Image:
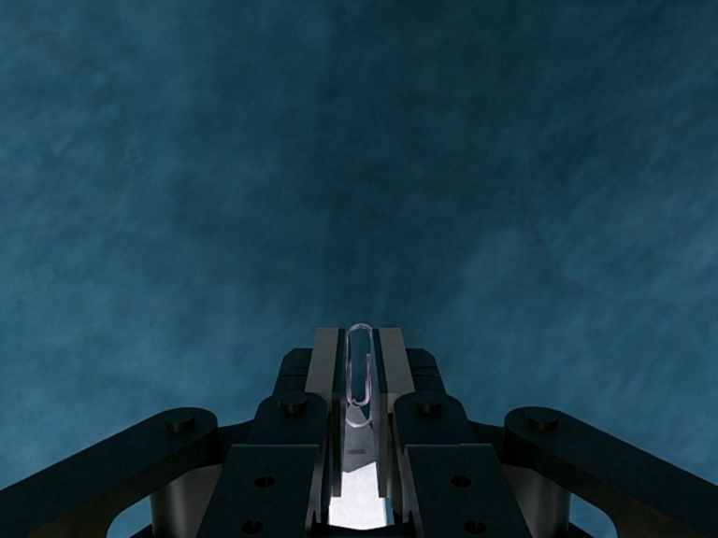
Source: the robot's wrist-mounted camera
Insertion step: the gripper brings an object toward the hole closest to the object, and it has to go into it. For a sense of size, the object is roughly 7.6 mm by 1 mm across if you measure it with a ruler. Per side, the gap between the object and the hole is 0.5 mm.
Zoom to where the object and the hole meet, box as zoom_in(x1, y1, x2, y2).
zoom_in(300, 320, 490, 510)
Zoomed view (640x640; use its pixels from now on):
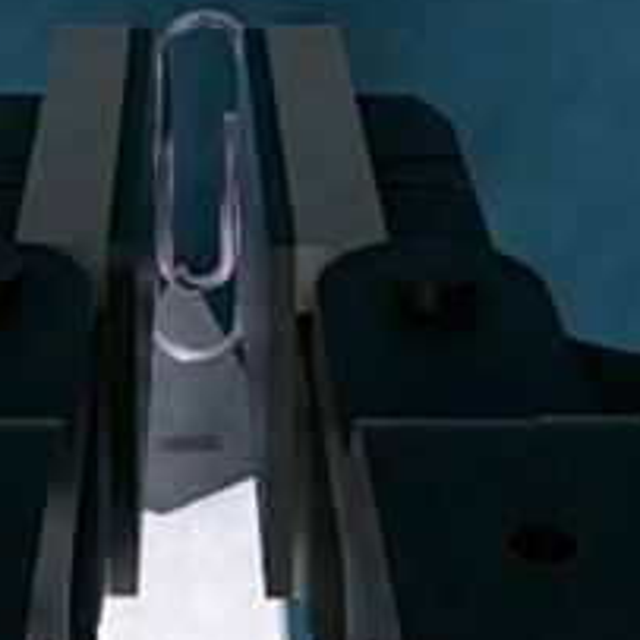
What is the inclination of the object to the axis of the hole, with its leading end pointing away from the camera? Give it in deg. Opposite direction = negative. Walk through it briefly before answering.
If it were straight, the object would be seen about 56° from end-on
It's seen about 55° from end-on
Its tail end leans 56 - 55 = 1° closer to the camera, so its leading end points farther from the camera
Final answer: 1
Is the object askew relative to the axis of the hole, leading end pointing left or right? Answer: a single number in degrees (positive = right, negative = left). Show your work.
Leading end at (197, 361)
20 mm back along its center line: (197, 124)
If it were straight, that would be at (171, 124)
The difference has a component of 26.3 px right
At about 14.08 px/mm, that's 26.3 / 14.08 = 1.9 mm
Its tail end leans asin(1.9 / 20) = 5° that way, so its leading end points left
Final answer: -5
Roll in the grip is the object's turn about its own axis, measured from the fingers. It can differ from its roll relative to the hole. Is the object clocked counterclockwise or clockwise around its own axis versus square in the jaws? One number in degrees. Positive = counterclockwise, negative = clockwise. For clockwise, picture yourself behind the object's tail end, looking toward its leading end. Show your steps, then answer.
Across its leading end, its midline runs from (156, 362) to (237, 361)
Square in the fingers, that would run from (156, 361) to (237, 361)
So it's rolled about 1° counterclockwise
Final answer: 1
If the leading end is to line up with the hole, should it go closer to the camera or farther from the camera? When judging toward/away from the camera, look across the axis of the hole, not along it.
closer
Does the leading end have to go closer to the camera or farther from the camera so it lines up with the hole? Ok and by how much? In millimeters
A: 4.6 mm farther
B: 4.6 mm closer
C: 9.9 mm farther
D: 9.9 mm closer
B
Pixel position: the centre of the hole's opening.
(168, 444)
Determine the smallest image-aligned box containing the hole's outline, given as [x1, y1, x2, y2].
[109, 433, 227, 456]
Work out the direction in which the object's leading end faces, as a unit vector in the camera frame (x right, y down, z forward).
[0.00, 0.93, 0.37]
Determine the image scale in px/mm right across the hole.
13.7
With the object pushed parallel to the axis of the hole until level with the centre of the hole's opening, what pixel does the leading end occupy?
(201, 402)
